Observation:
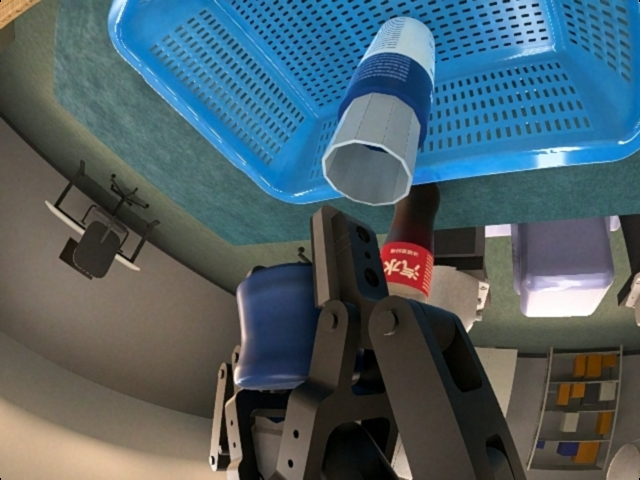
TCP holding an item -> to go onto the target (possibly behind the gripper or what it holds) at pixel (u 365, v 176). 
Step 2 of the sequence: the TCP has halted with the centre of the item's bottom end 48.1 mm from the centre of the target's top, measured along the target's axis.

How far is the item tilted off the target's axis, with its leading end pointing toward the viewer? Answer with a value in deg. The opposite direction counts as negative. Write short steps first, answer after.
If it were straight, the item would be seen about 75° from end-on
It's seen about 66° from end-on
Its rear end leans 75 - 66 = 9° toward the viewer, so its leading end points away from the viewer
Final answer: -9
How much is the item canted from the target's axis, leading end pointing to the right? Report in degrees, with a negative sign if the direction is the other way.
-25
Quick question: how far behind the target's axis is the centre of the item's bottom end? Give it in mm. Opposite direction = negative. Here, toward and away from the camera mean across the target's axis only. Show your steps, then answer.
Leading end at (293, 287), target at (365, 176)
Gap along the axis ≈ 48.1 mm
Pushed straight on, it lands at (330, 194)
Its miss has a component of 29.2 px away from the viewer
Scale that way ≈ 1.39 px/mm
Offset = 29.2 / 1.39 = 21.0 mm
Final answer: +21.0
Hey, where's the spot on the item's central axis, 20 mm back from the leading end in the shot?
(298, 335)
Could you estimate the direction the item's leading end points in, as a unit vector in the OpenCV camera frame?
[-0.13, -0.83, 0.54]
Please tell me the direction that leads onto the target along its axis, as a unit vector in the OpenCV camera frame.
[0.32, -0.84, 0.44]
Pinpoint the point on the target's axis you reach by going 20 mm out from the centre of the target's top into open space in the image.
(353, 214)
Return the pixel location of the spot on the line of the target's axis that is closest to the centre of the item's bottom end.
(330, 283)
